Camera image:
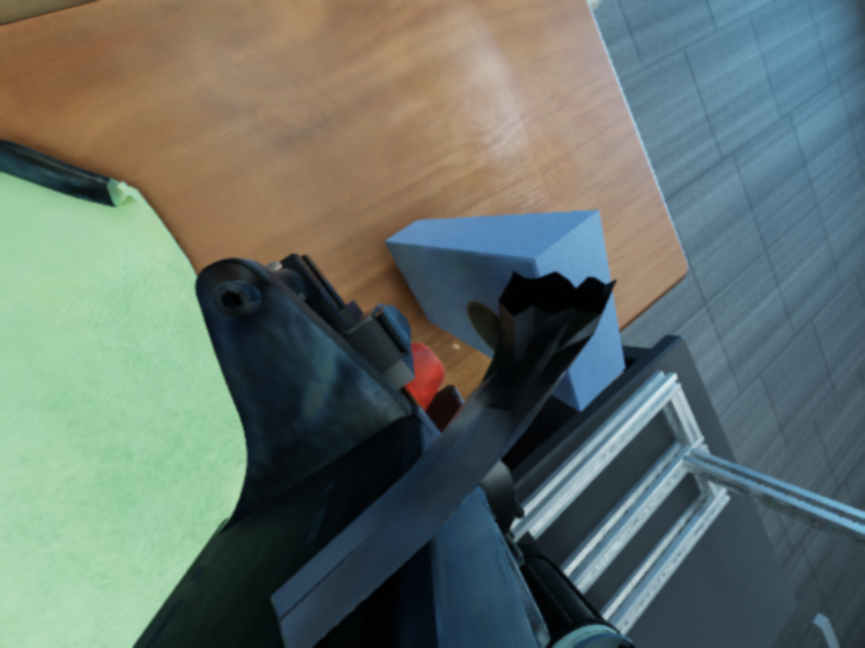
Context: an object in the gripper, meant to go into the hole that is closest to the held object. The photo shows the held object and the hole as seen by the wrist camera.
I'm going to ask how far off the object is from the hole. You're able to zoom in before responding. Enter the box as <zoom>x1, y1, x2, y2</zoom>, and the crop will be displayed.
<zoom>370, 260, 560, 450</zoom>
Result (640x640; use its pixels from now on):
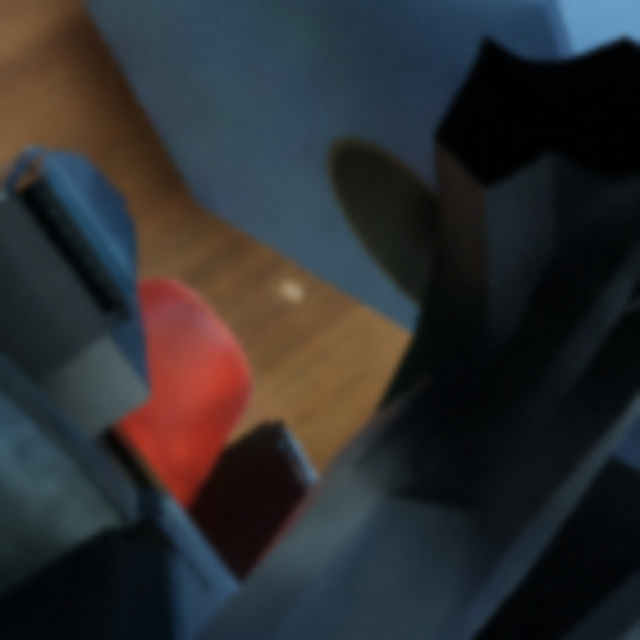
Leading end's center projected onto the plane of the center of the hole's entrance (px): (393, 187)

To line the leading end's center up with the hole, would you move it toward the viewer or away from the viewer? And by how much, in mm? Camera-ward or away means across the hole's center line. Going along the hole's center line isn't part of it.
6.6 mm away
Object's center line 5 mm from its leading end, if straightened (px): (182, 352)

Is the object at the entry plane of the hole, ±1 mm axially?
No
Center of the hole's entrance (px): (410, 241)
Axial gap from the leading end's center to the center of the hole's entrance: 26.2 mm
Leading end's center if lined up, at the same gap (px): (245, 374)
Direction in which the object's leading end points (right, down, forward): [0.77, -0.59, 0.24]

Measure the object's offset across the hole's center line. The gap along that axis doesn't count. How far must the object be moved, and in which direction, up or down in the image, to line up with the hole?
6.3 mm down

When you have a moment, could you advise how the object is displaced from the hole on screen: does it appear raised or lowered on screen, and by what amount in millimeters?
Raised, 6.3 mm

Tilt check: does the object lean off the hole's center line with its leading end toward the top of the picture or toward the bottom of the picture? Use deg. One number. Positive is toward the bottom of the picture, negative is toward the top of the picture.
-1
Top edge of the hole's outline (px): (337, 152)

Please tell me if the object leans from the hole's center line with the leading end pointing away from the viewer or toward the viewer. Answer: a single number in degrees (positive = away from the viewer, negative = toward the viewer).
+1

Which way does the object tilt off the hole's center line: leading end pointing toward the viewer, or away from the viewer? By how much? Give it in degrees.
1 degree away
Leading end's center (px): (218, 324)
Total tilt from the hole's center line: 1 degree
